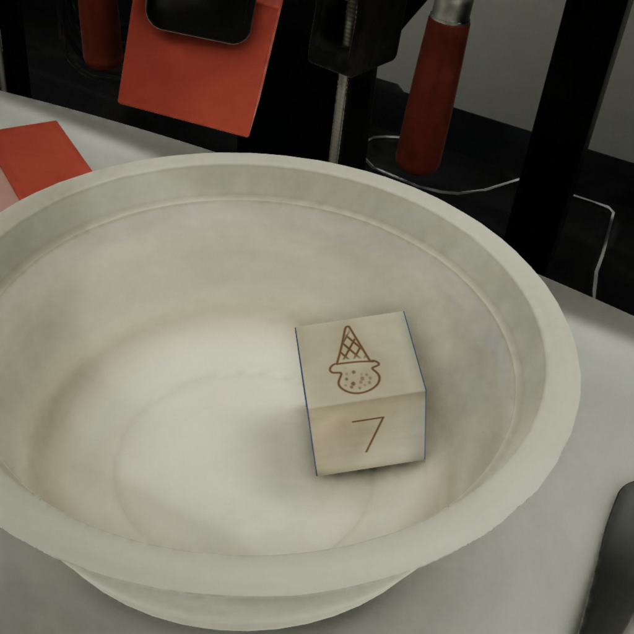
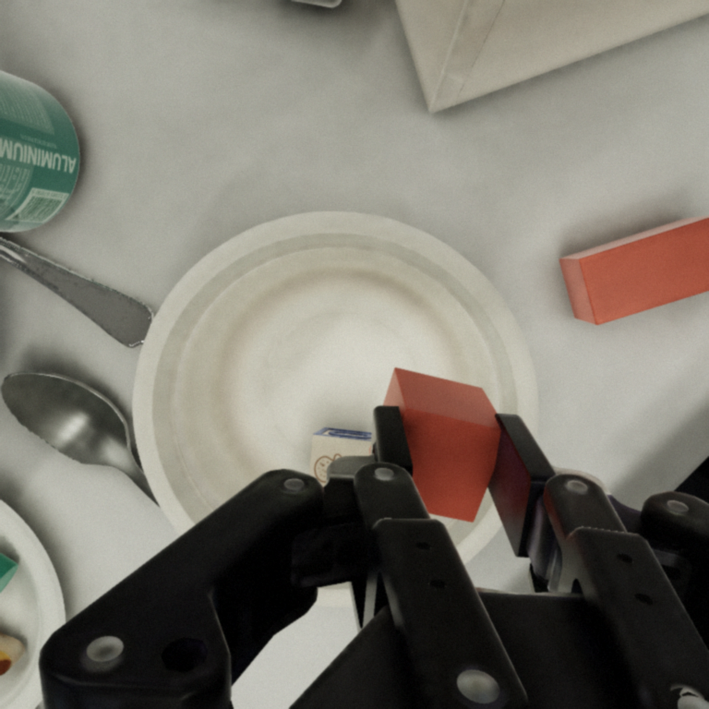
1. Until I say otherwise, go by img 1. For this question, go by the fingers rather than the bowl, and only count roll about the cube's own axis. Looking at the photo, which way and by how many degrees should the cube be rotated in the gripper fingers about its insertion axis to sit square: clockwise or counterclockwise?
counterclockwise, 11°
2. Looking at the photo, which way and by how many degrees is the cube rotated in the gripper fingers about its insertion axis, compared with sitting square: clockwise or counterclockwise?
clockwise, 11°
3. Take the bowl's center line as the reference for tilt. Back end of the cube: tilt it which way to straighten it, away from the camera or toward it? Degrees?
Toward the camera, 7°
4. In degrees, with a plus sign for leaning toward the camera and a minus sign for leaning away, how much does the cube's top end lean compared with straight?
-7°
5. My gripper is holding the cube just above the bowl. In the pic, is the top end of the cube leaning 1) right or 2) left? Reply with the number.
1
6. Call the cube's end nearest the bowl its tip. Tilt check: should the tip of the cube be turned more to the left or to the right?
right
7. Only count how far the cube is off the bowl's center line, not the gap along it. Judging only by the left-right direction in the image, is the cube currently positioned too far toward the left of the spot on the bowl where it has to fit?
Yes
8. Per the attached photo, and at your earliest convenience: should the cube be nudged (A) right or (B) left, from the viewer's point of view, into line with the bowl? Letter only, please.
A
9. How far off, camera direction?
30 mm too far from the camera.
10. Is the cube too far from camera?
Yes
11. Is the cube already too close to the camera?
No
